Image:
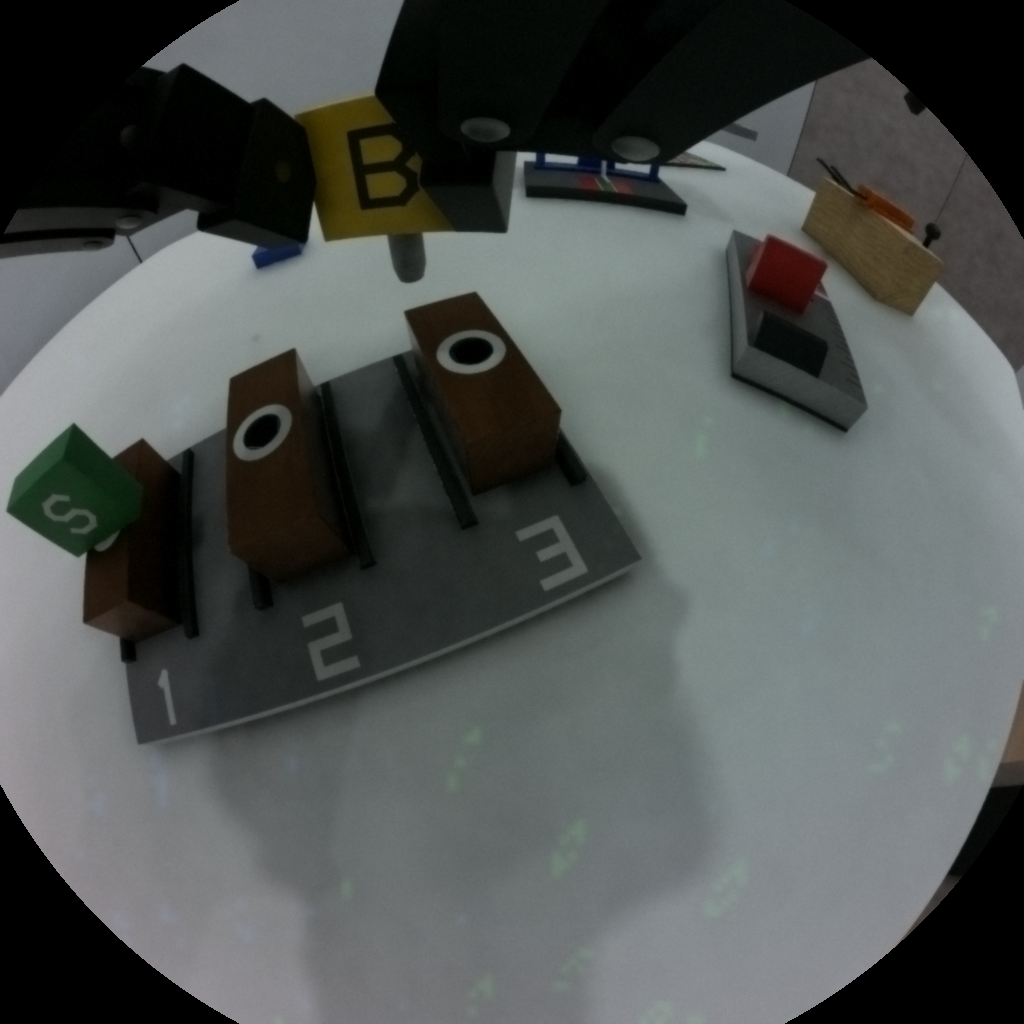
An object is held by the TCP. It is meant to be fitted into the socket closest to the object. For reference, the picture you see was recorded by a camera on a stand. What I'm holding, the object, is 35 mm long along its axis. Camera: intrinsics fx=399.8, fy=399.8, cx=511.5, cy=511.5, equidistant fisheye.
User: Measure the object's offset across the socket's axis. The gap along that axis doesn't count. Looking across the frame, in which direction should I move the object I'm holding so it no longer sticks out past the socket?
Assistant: To the right.
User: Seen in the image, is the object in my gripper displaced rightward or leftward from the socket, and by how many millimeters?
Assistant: Leftward, 9.3 mm
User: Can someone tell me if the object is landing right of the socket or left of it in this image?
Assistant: It's landing left of it.
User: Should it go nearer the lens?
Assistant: Yes
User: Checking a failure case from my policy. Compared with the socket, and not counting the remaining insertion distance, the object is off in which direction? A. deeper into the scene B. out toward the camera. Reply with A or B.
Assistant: A
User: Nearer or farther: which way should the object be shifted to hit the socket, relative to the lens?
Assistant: Nearer
